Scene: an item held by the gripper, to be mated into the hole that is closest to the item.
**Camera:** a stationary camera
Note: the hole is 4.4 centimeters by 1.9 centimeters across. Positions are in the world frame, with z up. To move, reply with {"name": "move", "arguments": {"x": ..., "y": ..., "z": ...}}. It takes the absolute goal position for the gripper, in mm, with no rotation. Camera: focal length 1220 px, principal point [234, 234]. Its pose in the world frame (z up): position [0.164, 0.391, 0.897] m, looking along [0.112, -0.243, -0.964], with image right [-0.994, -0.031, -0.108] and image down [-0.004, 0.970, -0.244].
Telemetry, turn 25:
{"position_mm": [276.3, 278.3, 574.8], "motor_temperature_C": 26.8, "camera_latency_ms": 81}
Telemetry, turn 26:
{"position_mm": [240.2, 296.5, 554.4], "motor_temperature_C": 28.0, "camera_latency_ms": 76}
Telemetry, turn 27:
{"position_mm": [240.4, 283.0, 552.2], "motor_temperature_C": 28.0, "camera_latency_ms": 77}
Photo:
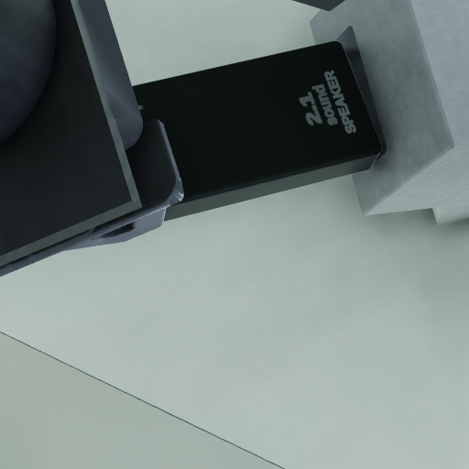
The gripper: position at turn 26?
[240.2, 296.5, 554.4]
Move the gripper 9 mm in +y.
{"name": "move", "arguments": {"x": 240.4, "y": 292.0, "z": 552.2}}
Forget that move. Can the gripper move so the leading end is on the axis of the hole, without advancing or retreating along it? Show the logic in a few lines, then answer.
Now at [240.4, 283.0, 552.2]
Move by [3.1, -2.9, -4.1]
x: 240.4 + 3.1 = 243.5
y: 283.0 - 2.9 = 280.1
z: 552.2 - 4.1 = 548.1
Answer: {"name": "move", "arguments": {"x": 243.5, "y": 280.1, "z": 548.1}}
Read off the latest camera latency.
77 ms
